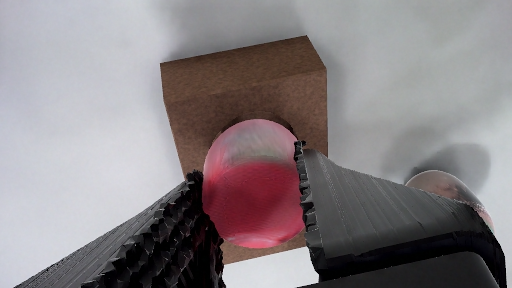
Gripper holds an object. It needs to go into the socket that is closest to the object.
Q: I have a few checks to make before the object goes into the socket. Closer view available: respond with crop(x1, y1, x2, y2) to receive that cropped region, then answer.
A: crop(80, 30, 320, 270)
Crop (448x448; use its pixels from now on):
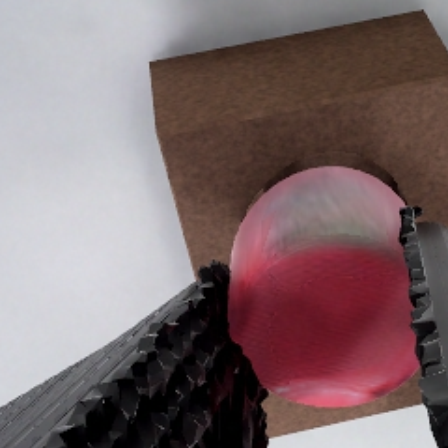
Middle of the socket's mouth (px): (324, 242)
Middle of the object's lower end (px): (326, 260)
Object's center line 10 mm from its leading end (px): (331, 310)
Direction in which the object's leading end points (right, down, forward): [-0.07, -0.65, 0.75]
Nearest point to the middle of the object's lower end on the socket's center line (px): (342, 302)
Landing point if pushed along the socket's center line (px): (309, 201)
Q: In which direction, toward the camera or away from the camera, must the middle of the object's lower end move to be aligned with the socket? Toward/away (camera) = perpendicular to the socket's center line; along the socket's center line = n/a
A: Away
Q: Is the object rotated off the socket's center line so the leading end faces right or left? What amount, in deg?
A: Right, 7°
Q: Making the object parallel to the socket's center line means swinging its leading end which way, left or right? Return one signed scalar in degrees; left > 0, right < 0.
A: 7
